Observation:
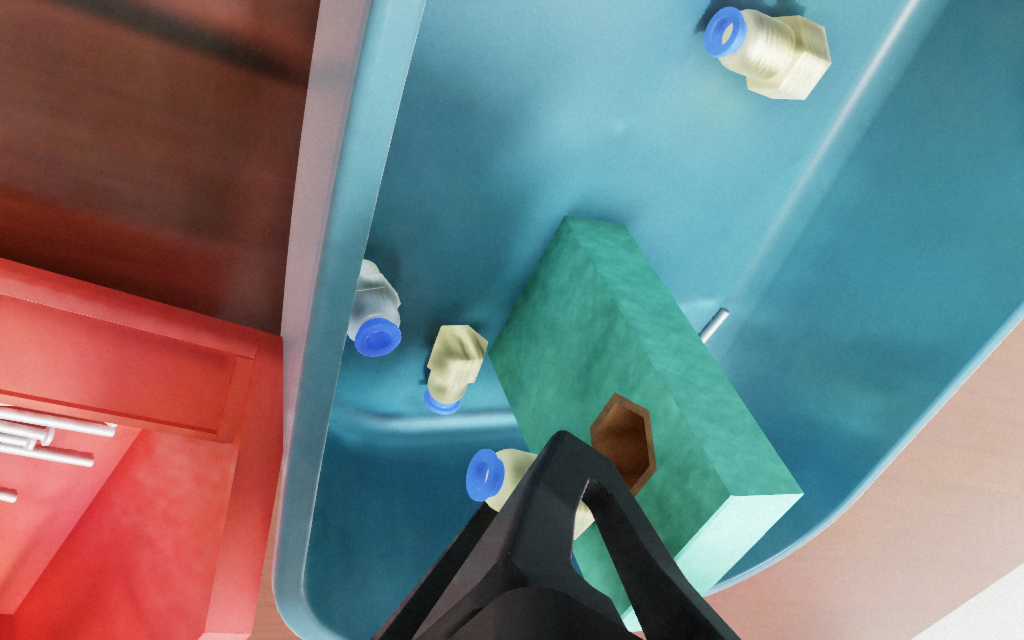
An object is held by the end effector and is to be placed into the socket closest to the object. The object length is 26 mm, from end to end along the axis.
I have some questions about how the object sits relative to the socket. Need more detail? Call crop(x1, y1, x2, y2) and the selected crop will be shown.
crop(440, 290, 790, 640)
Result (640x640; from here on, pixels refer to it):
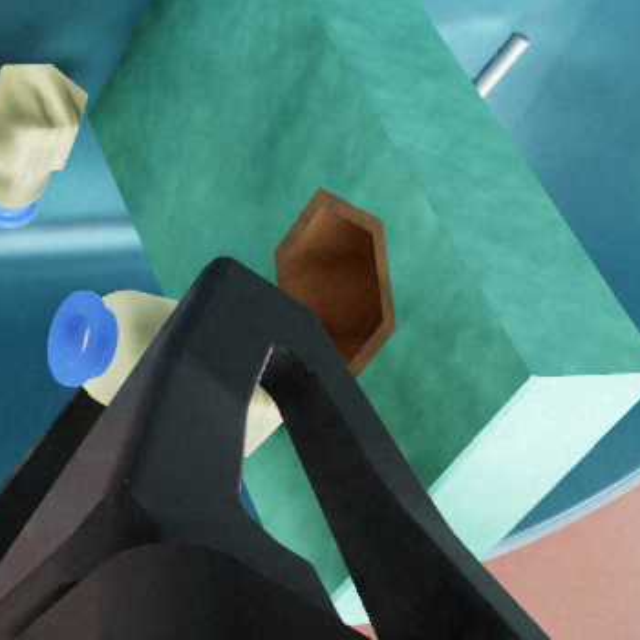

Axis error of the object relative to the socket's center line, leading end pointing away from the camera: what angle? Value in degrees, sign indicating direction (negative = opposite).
3

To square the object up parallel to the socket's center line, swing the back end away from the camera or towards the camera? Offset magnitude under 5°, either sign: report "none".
none

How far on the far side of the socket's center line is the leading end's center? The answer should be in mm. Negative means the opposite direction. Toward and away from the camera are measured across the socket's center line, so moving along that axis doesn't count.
3

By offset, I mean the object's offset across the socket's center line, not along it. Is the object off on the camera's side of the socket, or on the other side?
the other side

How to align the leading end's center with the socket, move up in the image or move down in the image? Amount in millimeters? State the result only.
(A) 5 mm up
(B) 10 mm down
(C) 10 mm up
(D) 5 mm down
C

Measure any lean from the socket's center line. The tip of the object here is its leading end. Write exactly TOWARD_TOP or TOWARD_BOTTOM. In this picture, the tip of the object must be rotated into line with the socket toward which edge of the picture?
TOWARD_TOP

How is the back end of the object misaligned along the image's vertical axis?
Tilted up
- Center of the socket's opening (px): (331, 288)
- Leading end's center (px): (253, 377)
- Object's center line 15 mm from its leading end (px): (151, 354)
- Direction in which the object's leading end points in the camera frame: [0.81, 0.28, 0.51]
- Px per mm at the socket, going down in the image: 8.3
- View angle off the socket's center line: 51°
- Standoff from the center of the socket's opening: 10 mm
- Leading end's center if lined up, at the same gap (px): (266, 288)
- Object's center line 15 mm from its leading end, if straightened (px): (146, 381)
